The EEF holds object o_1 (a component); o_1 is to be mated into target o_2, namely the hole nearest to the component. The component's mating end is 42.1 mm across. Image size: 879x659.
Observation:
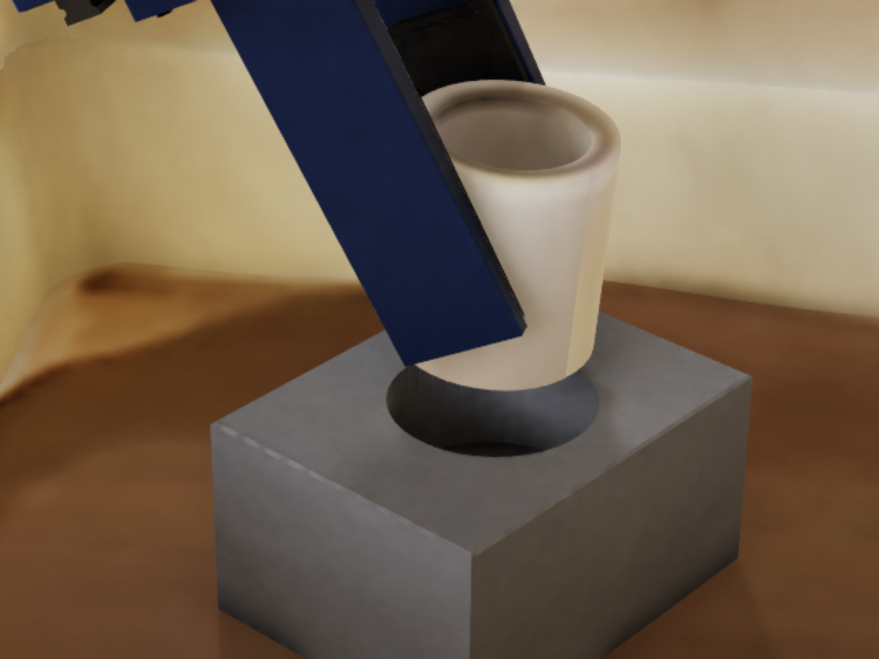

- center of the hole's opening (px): [492, 399]
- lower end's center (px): [491, 335]
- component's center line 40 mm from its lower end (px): [510, 164]
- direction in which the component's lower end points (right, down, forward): [-0.08, 0.84, 0.53]
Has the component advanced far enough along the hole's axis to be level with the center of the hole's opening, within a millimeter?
no
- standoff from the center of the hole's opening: 8.7 mm
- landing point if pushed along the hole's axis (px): [490, 371]
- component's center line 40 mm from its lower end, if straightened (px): [494, 159]
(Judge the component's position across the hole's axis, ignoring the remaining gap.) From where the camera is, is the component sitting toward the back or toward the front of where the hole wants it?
back
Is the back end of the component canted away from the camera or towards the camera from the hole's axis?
towards
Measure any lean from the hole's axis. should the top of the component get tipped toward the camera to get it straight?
no
